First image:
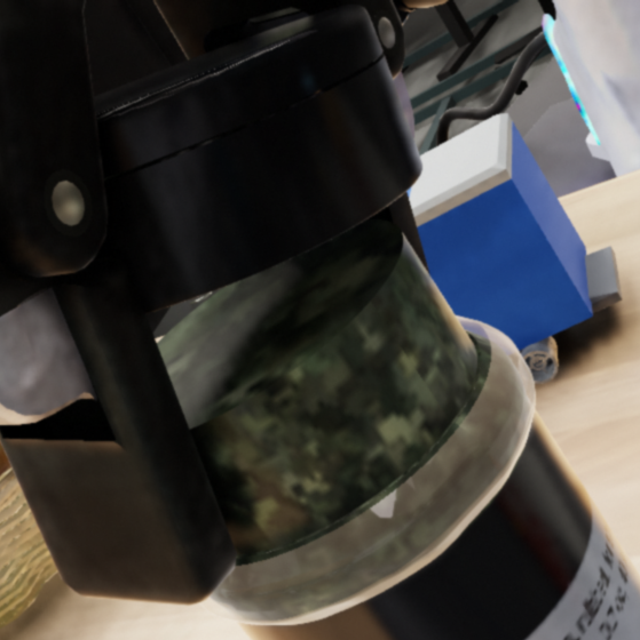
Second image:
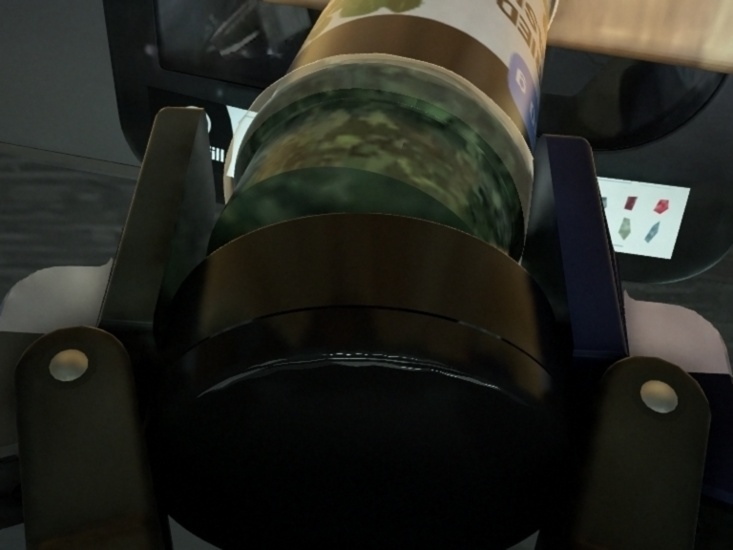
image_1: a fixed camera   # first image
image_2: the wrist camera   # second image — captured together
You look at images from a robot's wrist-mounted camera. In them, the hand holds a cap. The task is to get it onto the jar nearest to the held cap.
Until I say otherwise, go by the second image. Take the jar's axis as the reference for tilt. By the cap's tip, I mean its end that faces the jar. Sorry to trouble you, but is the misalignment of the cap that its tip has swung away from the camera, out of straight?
No

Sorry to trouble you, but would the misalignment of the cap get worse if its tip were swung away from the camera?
No

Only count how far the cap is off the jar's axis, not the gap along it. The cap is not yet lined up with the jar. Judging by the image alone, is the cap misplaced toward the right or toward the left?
Toward the right

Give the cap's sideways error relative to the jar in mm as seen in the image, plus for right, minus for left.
+3.6 mm

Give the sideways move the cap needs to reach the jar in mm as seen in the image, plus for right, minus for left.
-3.6 mm

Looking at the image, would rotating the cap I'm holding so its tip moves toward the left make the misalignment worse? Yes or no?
Yes

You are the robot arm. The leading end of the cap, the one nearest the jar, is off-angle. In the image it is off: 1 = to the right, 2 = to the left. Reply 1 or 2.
2
